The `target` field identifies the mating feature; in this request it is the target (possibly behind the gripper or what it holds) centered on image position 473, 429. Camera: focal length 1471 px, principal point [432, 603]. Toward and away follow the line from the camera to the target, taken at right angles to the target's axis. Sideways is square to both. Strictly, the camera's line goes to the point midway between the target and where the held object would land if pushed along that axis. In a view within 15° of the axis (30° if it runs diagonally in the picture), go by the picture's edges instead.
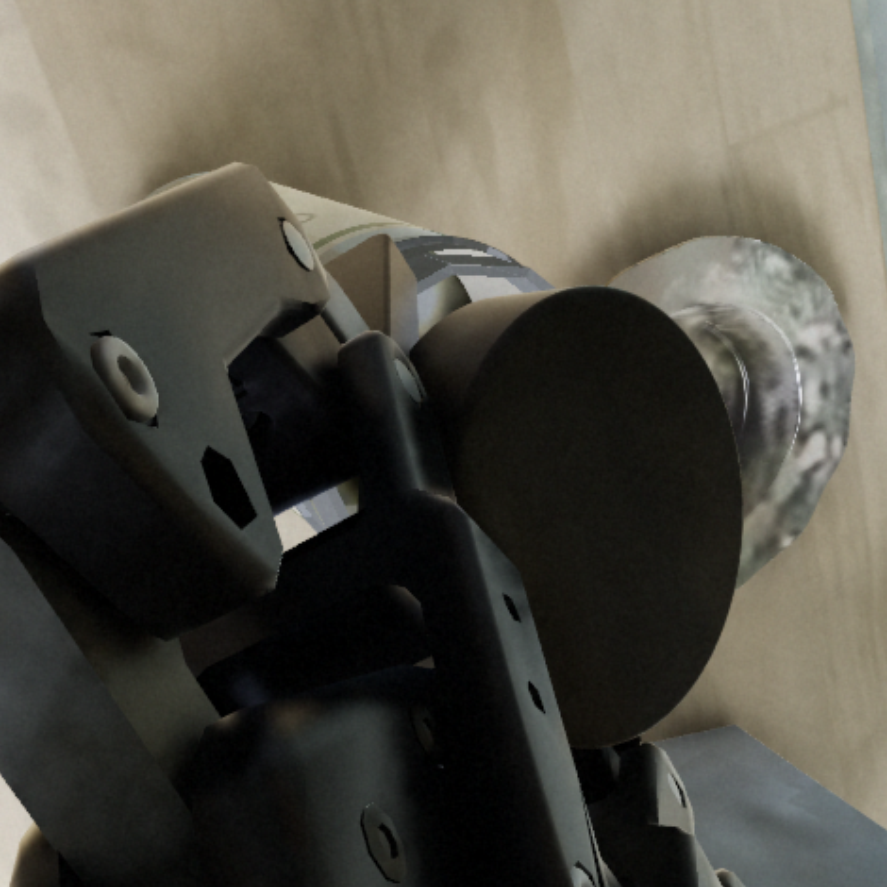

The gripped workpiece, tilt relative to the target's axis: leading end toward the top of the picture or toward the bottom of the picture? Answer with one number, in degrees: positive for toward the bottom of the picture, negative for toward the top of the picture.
21
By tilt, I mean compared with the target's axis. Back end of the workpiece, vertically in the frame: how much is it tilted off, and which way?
21°, up
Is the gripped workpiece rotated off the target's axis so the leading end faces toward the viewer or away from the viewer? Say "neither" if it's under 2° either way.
toward
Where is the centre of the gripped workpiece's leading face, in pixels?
[520, 518]
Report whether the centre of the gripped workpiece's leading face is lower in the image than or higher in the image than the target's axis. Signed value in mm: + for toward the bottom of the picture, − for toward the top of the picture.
6.8
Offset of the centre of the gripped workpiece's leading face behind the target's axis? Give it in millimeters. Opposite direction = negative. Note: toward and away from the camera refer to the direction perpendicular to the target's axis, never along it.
-5.8
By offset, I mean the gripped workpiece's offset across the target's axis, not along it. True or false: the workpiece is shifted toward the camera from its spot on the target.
True
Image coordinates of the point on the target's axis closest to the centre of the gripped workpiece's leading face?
[584, 487]
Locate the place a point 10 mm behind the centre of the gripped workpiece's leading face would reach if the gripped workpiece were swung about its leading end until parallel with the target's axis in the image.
[564, 544]
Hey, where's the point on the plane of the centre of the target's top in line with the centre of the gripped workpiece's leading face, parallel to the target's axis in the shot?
[415, 456]
